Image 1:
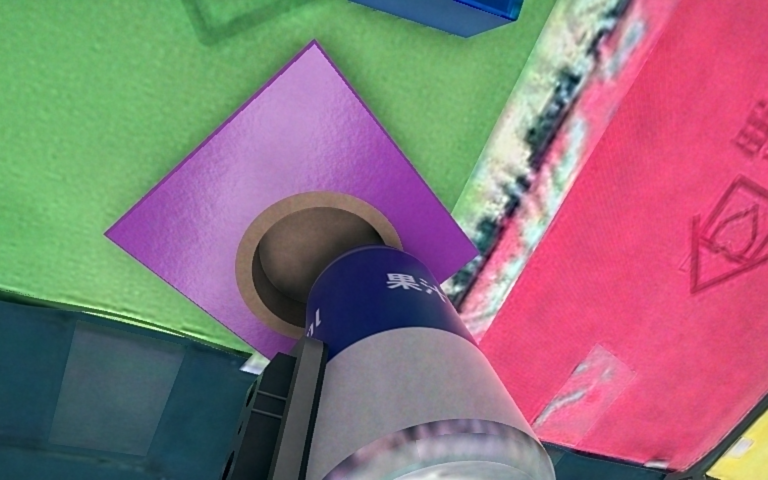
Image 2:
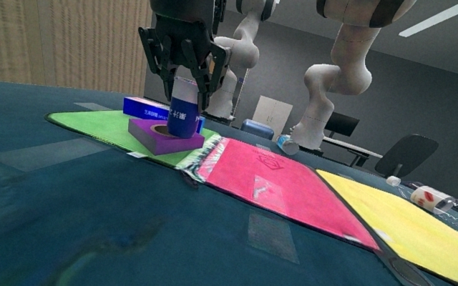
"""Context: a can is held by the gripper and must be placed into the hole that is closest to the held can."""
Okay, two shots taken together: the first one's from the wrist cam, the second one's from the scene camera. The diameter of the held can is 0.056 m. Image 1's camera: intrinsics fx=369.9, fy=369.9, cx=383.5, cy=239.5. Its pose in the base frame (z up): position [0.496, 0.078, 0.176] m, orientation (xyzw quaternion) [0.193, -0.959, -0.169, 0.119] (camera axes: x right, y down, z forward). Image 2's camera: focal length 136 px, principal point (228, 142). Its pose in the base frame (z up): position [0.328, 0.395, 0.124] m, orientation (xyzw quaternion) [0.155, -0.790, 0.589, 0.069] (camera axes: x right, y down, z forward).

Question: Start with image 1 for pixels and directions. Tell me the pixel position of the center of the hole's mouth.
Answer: (323, 272)
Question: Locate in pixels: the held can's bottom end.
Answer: (371, 294)
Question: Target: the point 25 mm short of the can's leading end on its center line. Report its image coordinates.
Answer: (380, 327)
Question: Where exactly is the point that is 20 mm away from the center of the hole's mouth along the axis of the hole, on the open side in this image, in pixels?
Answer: (323, 296)
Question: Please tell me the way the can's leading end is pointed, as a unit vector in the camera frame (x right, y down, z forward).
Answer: [-0.17, -0.36, 0.92]
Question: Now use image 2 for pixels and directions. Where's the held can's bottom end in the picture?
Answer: (180, 133)
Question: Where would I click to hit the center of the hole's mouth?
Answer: (170, 130)
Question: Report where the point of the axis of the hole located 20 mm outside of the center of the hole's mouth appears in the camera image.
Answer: (172, 121)
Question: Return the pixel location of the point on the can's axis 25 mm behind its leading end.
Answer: (183, 121)
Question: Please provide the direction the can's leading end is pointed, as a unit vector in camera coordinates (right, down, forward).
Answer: [-0.29, 0.91, 0.29]
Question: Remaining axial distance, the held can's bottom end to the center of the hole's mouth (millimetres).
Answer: 2.3 mm
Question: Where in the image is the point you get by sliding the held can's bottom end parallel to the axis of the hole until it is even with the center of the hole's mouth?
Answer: (180, 134)
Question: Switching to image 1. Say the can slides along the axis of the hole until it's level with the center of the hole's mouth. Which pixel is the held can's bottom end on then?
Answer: (370, 292)
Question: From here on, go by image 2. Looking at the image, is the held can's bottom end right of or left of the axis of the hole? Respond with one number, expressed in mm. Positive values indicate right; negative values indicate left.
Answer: 19.8
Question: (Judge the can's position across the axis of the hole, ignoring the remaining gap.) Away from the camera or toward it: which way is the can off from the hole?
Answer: toward
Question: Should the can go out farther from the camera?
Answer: Yes
